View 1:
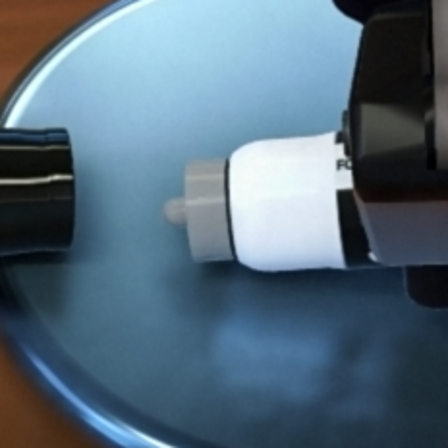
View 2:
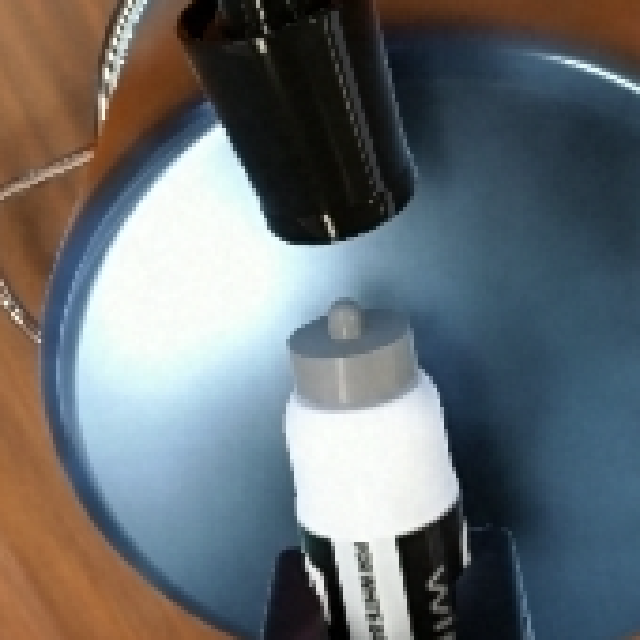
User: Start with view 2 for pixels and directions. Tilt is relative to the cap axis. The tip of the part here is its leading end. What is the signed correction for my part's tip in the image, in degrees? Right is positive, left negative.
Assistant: -9.4°
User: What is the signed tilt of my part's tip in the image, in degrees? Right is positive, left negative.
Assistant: 9.4°
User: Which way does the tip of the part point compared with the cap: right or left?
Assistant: Right
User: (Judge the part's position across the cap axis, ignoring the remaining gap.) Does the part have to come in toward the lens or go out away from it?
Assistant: in
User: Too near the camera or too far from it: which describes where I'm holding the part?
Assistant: Too far from it.
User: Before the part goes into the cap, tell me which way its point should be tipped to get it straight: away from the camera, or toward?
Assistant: Toward
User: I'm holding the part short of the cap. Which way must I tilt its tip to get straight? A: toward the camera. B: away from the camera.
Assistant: A
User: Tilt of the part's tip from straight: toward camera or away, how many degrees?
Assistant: Away, 11.0°
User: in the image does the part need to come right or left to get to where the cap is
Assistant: right
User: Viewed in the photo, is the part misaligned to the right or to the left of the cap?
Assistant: Left
